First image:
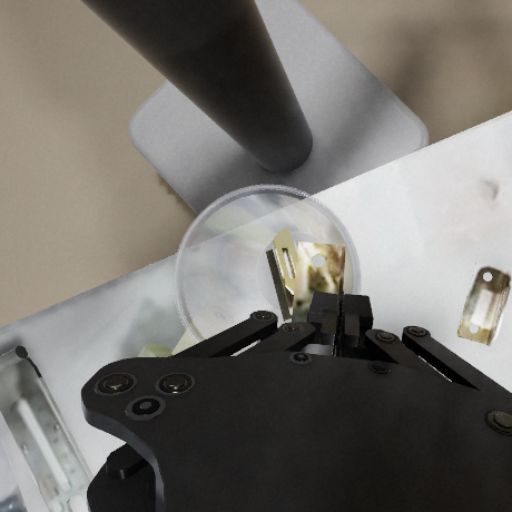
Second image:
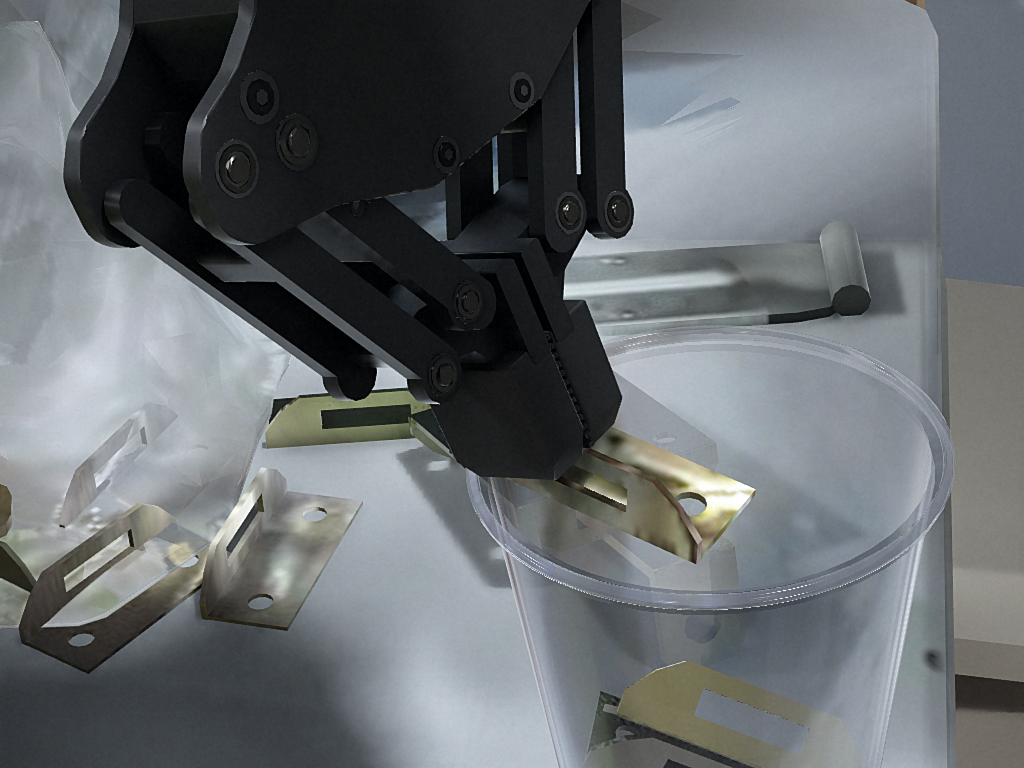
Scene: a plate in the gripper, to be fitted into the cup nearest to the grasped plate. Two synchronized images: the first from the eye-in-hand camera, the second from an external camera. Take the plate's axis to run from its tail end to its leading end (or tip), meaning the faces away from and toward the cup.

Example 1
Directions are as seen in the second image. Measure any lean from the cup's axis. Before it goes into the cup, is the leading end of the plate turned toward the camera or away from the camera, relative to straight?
away

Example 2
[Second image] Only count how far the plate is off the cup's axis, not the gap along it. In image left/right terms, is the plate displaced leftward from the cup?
Yes

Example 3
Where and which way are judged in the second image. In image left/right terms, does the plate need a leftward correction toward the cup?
No

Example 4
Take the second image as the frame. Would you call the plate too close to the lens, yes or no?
Yes

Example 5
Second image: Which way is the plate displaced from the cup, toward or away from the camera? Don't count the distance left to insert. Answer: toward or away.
toward

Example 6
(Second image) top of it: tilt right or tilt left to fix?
left

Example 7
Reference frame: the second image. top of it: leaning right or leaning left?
right

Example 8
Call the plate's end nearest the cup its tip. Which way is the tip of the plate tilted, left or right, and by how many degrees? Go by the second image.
Left, 5 degrees
